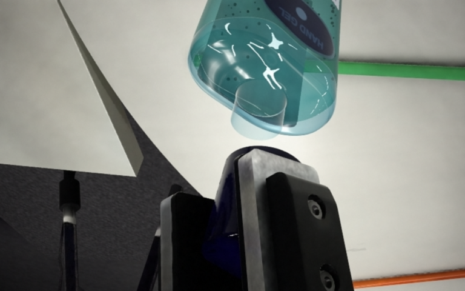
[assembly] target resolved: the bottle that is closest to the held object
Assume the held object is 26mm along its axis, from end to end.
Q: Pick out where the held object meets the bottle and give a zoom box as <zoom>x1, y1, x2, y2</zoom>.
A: <zoom>190, 30, 360, 200</zoom>
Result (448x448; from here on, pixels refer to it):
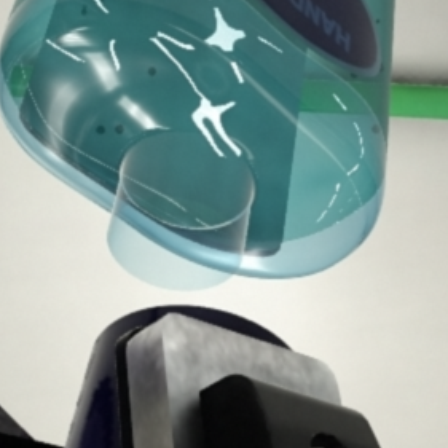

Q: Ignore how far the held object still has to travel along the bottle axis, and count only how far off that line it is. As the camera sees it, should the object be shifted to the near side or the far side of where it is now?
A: the near side

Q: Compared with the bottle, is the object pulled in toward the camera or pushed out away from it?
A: Pushed out

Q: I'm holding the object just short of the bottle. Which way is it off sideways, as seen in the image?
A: Right.

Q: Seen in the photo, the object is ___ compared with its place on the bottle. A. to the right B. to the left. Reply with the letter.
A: A

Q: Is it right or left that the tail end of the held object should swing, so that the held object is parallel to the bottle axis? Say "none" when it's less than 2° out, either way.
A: none
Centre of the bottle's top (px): (189, 180)
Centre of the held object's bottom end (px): (198, 375)
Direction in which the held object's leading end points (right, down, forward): [0.19, -0.75, 0.63]
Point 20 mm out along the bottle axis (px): (162, 316)
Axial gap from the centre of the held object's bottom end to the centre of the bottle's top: 24.9 mm
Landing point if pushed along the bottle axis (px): (228, 201)
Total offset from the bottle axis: 5.3 mm
